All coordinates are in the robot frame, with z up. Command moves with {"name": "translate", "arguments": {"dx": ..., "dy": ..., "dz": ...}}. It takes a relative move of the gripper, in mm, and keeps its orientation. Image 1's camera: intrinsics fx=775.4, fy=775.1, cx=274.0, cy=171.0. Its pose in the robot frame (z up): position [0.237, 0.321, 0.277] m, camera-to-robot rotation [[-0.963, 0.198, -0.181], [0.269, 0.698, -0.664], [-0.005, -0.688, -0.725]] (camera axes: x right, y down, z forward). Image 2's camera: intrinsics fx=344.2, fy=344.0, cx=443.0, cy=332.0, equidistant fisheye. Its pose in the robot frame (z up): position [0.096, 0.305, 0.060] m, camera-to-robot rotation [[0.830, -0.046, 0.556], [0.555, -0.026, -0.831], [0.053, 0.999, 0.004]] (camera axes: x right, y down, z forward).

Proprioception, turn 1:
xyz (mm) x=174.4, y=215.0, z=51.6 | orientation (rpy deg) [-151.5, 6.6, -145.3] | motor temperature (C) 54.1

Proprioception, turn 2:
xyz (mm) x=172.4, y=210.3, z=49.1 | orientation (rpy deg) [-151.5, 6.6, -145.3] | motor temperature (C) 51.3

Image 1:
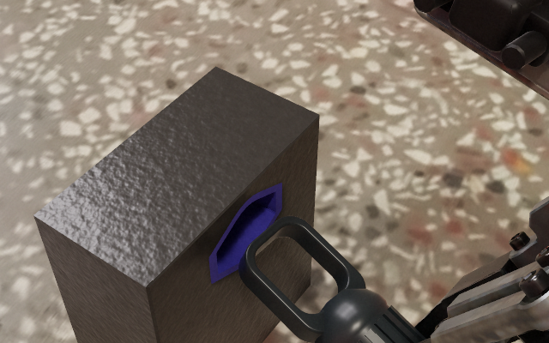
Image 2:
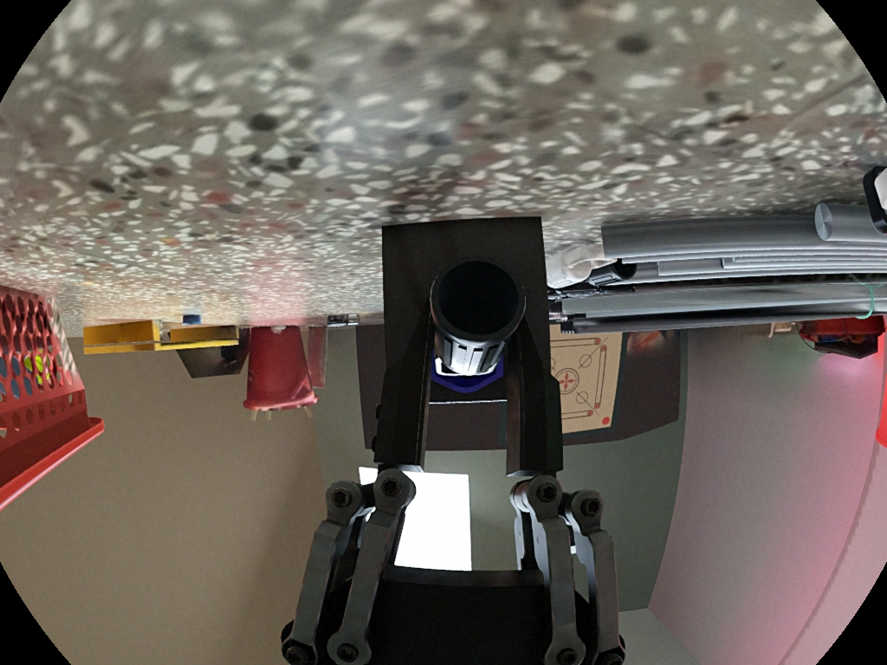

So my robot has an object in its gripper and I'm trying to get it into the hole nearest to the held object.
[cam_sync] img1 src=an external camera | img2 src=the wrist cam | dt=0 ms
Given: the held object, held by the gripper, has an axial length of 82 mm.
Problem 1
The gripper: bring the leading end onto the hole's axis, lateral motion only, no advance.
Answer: {"name": "translate", "arguments": {"dx": 0.5, "dy": 0.4, "dz": -0.2}}
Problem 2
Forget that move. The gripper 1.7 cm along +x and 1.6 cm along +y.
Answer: {"name": "translate", "arguments": {"dx": 17.0, "dy": 16.0, "dz": 0.0}}
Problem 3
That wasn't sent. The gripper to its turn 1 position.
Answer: {"name": "translate", "arguments": {"dx": 2.0, "dy": 4.7, "dz": 2.5}}
